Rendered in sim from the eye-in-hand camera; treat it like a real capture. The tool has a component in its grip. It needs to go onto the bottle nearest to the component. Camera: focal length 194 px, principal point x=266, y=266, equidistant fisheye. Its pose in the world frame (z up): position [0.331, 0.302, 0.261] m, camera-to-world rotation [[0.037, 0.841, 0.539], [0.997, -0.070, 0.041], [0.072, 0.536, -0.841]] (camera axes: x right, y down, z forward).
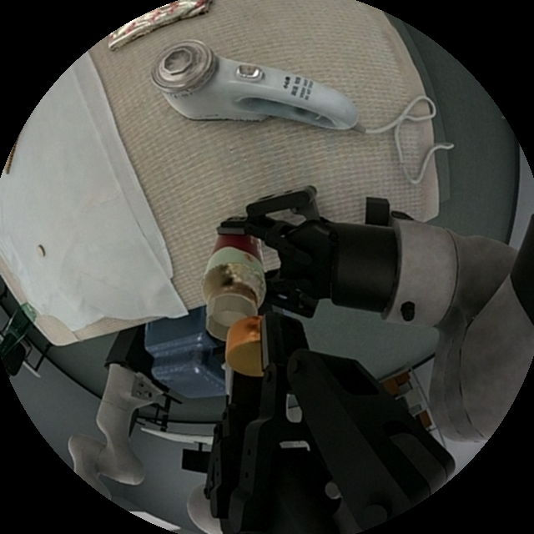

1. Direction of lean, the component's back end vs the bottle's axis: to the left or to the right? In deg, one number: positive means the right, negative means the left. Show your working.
Leading end at x=258, y=338
10 mm back along its center line: x=258, y=349
If it were straight, that would be at x=259, y=350
The difference has a component of 0.3 px to the left
At about 1.61 px/mm, that's 0.3 / 1.61 = 0.2 mm
Its back end leans asin(0.2 / 10) = 1° that way, so its leading end points to the right
Final answer: -1
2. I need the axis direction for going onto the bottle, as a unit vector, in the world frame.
[0.00, 0.00, -1.00]
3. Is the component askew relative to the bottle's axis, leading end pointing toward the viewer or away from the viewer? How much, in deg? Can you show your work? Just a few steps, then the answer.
Leading end at x=258, y=338
10 mm back along its center line: x=258, y=349
If it were straight, that would be at x=259, y=350
The difference has a component of 0.8 px toward the viewer
At about 0.86 px/mm, that's 0.8 / 0.86 = 0.9 mm
Its back end leans asin(0.9 / 10) = 5° that way, so its leading end points away from the viewer
Final answer: 5° away
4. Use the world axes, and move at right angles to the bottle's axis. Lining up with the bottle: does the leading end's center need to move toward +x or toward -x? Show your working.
Move to the right ≈ -18.4 mm, along [0.13, 0.99, 0.00]
Move away from the viewer ≈ -1.5 mm, along [0.99, -0.13, 0.00]
x: -18.4 × 0.13 + -1.5 × 0.99 = -3.9 mm
Final answer: -x
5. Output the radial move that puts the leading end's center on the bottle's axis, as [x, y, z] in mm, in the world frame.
[-3.8, -18.0, 0.0]
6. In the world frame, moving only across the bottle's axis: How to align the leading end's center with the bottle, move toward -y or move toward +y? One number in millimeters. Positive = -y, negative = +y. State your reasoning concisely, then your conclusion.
Move to the right ≈ -18.4 mm, along [0.13, 0.99, 0.00]
Move away from the viewer ≈ -1.5 mm, along [0.99, -0.13, 0.00]
y: -18.4 × 0.99 + -1.5 × -0.13 = -18.0 mm
Final answer: 18.0
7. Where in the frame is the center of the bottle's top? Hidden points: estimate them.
x=230, y=327
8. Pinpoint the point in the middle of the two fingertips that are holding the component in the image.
x=262, y=348
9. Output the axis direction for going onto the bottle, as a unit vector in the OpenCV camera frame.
[-0.07, -0.54, 0.84]
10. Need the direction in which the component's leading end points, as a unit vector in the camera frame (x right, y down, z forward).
[-0.06, -0.46, 0.89]
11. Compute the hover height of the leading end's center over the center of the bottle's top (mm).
7.6
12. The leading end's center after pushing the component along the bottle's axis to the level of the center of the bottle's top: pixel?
x=257, y=329
